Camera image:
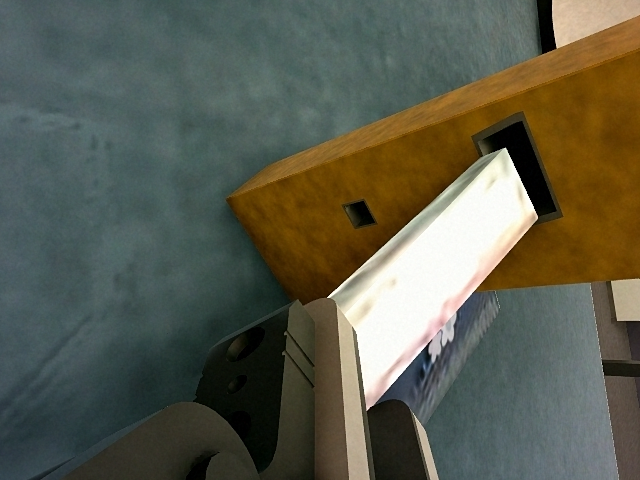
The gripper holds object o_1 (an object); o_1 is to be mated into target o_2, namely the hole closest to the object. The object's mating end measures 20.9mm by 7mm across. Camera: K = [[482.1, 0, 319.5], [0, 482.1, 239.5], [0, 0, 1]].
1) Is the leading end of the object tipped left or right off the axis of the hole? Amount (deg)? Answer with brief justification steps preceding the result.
Leading end at (510, 184)
50 mm back along its center line: (363, 336)
If it were straight, that would be at (431, 334)
The difference has a component of 64.5 px left
At about 5.75 px/mm, that's 64.5 / 5.75 = 11.2 mm
Its rear end leans asin(11.2 / 50) = 13° that way, so its leading end points right
Final answer: Right, 13 degrees

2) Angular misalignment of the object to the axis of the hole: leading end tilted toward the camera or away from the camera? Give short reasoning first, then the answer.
If it were straight, the object would be seen about 32° from end-on
It's seen about 51° from end-on
Its rear end leans 51 - 32 = 19° away from the camera, so its leading end points toward the camera
Final answer: Toward

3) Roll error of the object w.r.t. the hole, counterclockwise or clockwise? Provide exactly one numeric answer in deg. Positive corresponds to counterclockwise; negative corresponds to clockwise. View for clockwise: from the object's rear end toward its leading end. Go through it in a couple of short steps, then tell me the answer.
Across its leading end, its midline runs from (493, 147) to (526, 218)
Matched to the hole, that would run from (493, 147) to (526, 219)
So it's rolled about 1° clockwise
Final answer: -1

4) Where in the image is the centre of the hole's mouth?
(516, 175)

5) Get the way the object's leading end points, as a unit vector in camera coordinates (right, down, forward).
[0.70, -0.63, 0.33]

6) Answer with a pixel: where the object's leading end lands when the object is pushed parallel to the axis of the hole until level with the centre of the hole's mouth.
(515, 174)
